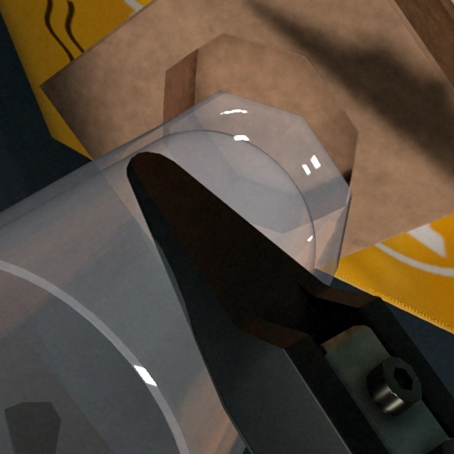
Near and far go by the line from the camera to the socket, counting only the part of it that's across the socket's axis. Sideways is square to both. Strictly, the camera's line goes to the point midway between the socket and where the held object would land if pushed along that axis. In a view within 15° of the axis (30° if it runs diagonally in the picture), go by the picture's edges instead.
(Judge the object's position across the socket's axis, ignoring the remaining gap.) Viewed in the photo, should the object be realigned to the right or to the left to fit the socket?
Left
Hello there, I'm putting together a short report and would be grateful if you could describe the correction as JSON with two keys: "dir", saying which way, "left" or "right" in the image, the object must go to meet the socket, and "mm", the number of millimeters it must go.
{"dir": "left", "mm": 7.0}
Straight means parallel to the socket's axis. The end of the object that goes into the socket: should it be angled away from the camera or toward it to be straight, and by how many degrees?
Toward the camera, 4°
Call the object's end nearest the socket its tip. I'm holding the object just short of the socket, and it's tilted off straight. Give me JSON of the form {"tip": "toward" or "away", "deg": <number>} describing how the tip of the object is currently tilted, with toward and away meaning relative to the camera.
{"tip": "away", "deg": 4}
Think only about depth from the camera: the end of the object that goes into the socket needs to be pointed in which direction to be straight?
Toward the camera
